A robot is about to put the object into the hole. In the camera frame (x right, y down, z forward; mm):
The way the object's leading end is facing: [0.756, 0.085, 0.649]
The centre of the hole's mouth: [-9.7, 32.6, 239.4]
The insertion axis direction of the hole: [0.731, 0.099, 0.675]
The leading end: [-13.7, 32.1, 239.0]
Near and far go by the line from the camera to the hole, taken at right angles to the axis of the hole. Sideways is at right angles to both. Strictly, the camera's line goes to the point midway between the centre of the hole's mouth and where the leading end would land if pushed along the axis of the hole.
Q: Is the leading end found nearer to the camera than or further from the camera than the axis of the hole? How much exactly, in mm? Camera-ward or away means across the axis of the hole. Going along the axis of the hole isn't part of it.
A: further, 2.4 mm
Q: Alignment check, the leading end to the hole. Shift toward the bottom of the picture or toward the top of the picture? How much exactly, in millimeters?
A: down, 0.4 mm
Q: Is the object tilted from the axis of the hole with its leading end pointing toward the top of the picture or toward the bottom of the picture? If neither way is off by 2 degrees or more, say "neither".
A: neither
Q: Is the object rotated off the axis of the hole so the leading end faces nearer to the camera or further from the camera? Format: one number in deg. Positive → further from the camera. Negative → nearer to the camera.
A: -2
